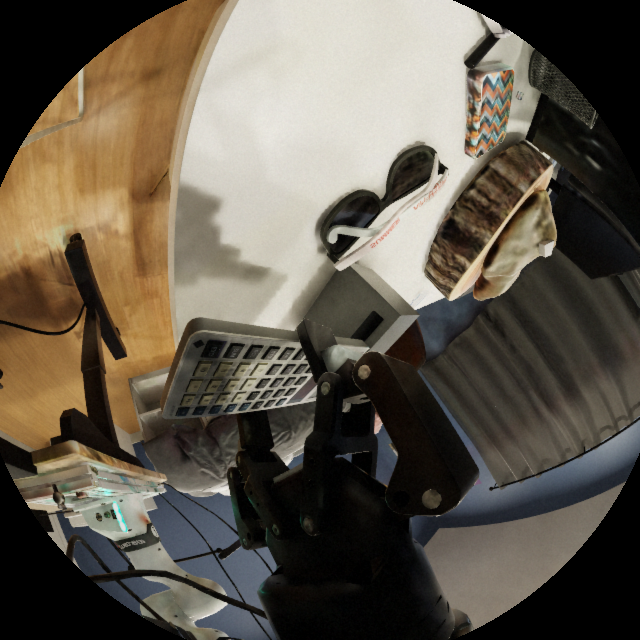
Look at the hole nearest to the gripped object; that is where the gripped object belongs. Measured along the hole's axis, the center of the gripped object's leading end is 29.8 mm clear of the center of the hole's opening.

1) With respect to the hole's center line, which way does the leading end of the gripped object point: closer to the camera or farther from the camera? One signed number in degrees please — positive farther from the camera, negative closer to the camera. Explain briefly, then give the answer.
Leading end at (338, 372)
50 mm back along its center line: (295, 375)
If it were straight, that would be at (295, 386)
The difference has a component of 2.6 px closer to the camera
At about 1.01 px/mm, that's 2.6 / 1.01 = 2.6 mm
Its back end leans asin(2.6 / 50) = 3° that way, so its leading end points farther from the camera
Answer: 3
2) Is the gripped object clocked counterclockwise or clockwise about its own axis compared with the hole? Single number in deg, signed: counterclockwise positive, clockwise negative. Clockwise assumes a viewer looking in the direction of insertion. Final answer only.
1
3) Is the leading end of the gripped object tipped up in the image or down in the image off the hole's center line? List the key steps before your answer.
Leading end at (338, 372)
50 mm back along its center line: (295, 375)
If it were straight, that would be at (295, 386)
The difference has a component of 10.8 px up in the image
At about 1.48 px/mm, that's 10.8 / 1.48 = 7.3 mm
Its back end leans asin(7.3 / 50) = 8° that way, so its leading end points down in the image
Answer: down
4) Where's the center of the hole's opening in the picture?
(354, 342)
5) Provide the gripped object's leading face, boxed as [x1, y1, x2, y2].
[313, 340, 367, 400]
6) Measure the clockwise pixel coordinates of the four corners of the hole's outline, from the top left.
(374, 309), (383, 319), (336, 372), (328, 362)
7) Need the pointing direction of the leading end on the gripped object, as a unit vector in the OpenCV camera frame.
[0.62, 0.13, 0.77]
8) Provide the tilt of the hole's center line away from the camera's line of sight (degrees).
32°
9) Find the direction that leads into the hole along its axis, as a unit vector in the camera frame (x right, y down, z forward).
[0.63, -0.03, 0.78]
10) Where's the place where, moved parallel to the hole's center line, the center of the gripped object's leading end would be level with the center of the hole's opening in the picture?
(356, 365)
